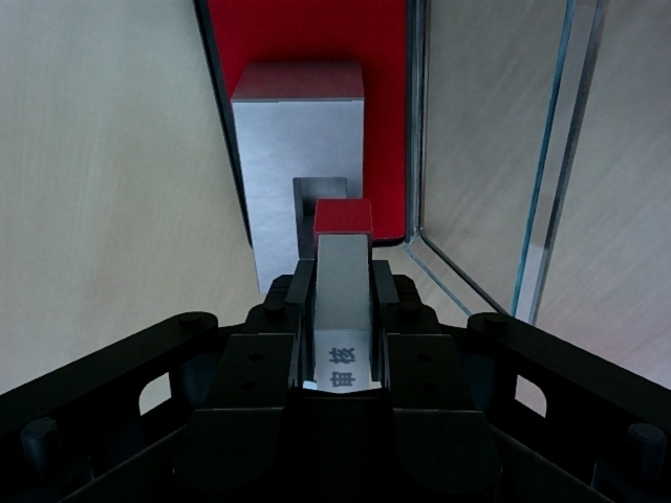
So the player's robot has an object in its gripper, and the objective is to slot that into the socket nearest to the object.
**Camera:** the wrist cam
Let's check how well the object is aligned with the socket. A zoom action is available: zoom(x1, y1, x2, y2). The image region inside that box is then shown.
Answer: zoom(170, 90, 580, 500)
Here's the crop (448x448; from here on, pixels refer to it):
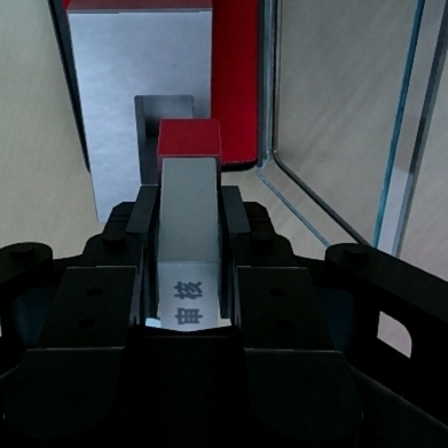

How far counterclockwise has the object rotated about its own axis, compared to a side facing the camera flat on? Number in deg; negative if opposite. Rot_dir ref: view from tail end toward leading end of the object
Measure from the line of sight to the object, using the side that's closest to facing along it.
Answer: 1

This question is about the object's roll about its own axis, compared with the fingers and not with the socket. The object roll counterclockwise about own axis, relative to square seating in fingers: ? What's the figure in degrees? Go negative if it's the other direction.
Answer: 0

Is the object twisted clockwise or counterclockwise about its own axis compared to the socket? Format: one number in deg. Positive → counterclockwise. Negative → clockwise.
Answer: 0

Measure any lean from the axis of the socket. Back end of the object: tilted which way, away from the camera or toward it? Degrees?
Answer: Toward the camera, 4°

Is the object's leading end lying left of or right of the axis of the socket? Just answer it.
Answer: right

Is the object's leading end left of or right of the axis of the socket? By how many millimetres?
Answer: 8.6 mm right

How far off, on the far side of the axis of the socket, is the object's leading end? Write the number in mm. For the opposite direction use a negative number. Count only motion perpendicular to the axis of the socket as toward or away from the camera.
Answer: 0.2

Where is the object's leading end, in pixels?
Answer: [190, 167]

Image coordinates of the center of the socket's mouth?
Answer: [165, 142]

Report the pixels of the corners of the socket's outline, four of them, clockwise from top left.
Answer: [133, 95], [192, 94], [193, 184], [140, 185]

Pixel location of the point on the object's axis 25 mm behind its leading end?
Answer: [189, 214]

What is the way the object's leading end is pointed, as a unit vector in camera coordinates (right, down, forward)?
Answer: [0.02, -0.55, 0.83]

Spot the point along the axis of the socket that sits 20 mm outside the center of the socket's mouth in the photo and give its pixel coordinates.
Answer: [163, 177]

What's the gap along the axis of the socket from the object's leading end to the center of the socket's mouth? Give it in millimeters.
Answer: 14.2 mm

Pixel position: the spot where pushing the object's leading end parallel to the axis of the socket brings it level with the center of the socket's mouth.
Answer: [189, 143]

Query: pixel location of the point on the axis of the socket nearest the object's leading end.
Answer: [164, 166]

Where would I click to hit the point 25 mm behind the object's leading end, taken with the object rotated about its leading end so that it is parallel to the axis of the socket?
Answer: [190, 218]

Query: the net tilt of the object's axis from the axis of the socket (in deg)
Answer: 4
